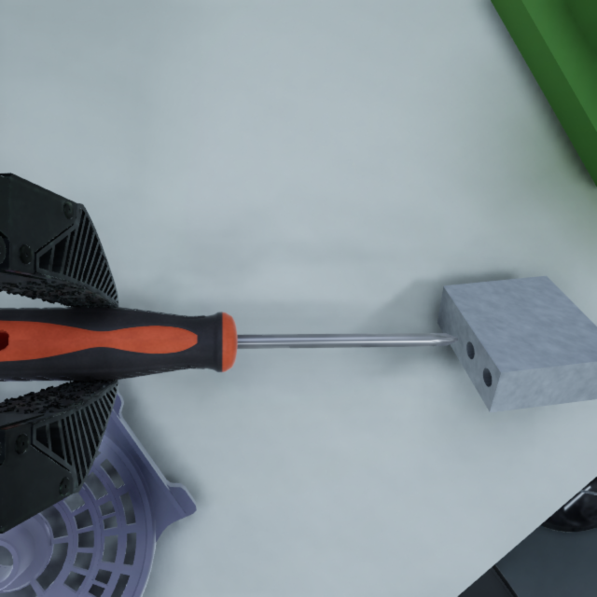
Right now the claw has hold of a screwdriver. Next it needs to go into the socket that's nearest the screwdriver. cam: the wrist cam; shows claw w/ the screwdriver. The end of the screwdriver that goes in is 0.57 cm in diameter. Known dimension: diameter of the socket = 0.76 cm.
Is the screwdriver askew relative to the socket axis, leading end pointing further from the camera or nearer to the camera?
Further
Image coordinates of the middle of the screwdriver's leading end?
(457, 339)
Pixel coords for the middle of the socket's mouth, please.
(470, 350)
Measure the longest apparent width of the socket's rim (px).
18
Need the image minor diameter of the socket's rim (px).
7
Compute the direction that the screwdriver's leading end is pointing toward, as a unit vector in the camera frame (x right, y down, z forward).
[0.99, 0.00, 0.16]
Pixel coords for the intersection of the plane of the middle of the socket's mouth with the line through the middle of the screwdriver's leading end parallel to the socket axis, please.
(470, 337)
